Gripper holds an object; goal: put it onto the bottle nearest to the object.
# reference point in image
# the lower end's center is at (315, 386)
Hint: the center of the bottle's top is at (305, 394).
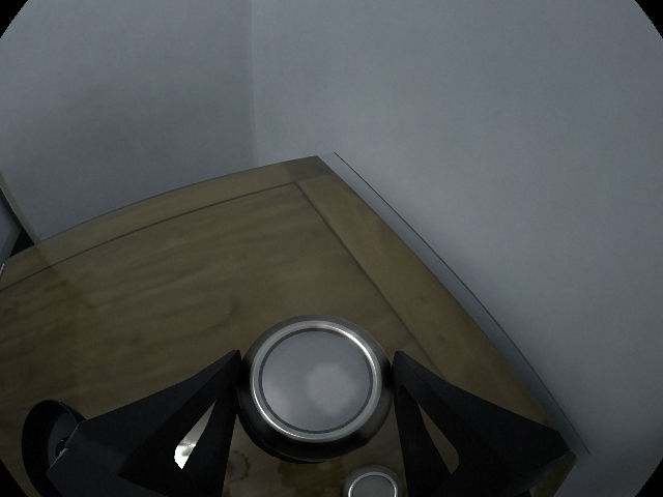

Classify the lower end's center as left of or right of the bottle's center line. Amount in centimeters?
0.42 cm right

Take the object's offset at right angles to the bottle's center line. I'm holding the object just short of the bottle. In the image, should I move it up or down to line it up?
down

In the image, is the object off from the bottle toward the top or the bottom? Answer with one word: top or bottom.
top
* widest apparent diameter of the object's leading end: 153 px
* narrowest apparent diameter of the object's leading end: 141 px
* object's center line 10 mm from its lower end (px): (315, 379)
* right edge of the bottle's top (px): (377, 394)
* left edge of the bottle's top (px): (234, 388)
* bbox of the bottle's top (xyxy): [234, 331, 376, 464]
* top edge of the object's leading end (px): (317, 320)
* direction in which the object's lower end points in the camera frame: [-0.05, 0.69, 0.72]
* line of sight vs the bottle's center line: 12.5 degrees

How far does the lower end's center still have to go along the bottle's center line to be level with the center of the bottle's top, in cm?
Unclear from nearly end-on: about 0.00 to 0.90 cm. A side view would help.
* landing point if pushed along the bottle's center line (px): (315, 386)
